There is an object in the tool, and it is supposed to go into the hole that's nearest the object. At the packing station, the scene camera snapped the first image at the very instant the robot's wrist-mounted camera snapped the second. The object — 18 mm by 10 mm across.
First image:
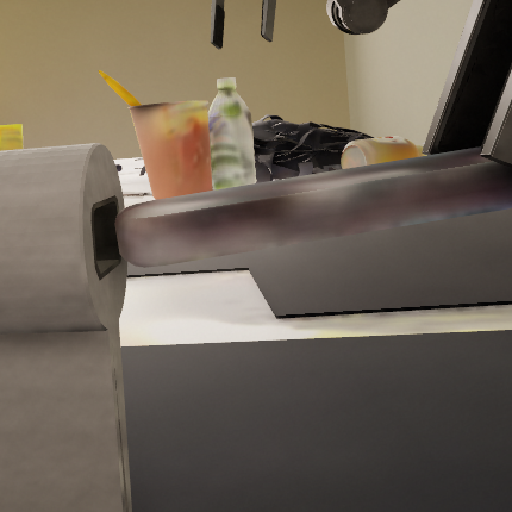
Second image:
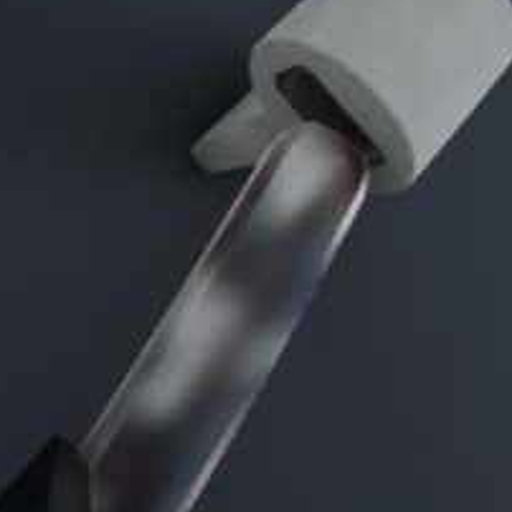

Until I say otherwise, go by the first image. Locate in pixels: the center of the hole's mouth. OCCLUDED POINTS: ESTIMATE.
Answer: (107, 235)
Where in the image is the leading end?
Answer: (117, 237)
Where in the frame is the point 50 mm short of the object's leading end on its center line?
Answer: (359, 197)
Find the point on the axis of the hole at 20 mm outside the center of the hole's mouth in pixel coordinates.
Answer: (208, 229)
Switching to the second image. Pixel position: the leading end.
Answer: (334, 138)
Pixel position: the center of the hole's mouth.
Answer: (328, 119)
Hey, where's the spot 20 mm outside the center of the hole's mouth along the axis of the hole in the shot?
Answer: (254, 195)
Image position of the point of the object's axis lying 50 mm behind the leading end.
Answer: (195, 379)
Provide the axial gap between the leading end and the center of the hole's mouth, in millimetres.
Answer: 1.0 mm
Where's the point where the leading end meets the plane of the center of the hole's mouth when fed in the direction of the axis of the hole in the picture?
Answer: (338, 135)
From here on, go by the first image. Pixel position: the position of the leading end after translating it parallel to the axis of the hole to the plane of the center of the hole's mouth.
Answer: (112, 237)
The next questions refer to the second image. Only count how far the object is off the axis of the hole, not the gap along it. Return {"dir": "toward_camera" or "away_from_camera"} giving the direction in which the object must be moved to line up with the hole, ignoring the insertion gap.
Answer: {"dir": "toward_camera"}
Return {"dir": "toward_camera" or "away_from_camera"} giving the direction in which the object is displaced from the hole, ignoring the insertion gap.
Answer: {"dir": "away_from_camera"}
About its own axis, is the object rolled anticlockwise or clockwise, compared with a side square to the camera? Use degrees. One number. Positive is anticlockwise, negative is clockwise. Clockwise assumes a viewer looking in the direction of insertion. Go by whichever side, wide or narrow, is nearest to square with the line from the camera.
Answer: -12
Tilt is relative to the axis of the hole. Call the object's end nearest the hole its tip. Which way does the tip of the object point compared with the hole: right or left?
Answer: Left
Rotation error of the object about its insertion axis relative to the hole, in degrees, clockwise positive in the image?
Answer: -9
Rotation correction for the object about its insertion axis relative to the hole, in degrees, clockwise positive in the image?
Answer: +9
